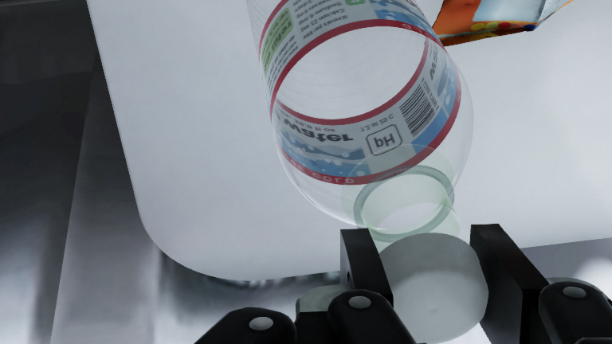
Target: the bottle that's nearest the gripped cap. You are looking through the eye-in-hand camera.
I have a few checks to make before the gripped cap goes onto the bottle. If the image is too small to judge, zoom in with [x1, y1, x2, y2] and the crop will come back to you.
[250, 94, 500, 344]
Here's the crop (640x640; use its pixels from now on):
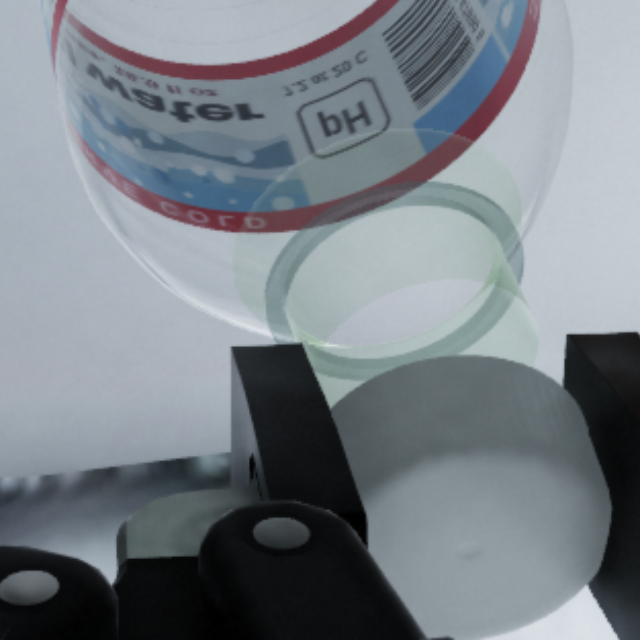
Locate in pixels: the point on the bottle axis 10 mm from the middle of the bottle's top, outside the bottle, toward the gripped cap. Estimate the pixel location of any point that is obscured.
(422, 357)
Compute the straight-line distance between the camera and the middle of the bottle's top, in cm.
18.6 cm
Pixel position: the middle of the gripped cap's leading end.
(444, 463)
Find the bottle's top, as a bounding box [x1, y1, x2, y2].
[266, 192, 526, 380]
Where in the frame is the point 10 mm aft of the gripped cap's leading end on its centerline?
(465, 542)
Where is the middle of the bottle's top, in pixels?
(396, 290)
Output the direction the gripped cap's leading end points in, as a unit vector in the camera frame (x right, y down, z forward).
[-0.05, -0.59, 0.81]
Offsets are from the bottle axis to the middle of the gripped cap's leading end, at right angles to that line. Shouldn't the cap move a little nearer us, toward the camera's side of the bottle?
No
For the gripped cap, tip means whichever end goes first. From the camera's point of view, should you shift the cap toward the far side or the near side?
The far side
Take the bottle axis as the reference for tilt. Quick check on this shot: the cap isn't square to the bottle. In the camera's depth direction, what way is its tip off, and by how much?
Away from the camera, 7°
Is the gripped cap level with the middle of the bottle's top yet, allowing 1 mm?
No
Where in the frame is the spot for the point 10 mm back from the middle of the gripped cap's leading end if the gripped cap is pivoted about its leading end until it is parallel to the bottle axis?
(475, 547)
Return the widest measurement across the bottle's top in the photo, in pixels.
267 px
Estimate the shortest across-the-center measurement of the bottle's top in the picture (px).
180 px
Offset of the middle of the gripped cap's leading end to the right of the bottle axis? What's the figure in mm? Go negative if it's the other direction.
-2
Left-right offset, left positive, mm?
2 mm
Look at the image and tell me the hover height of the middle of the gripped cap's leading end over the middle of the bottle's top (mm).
25 mm
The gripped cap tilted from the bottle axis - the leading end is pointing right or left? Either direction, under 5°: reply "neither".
neither
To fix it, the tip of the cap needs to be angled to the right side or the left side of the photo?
It needs to be angled to the left side.
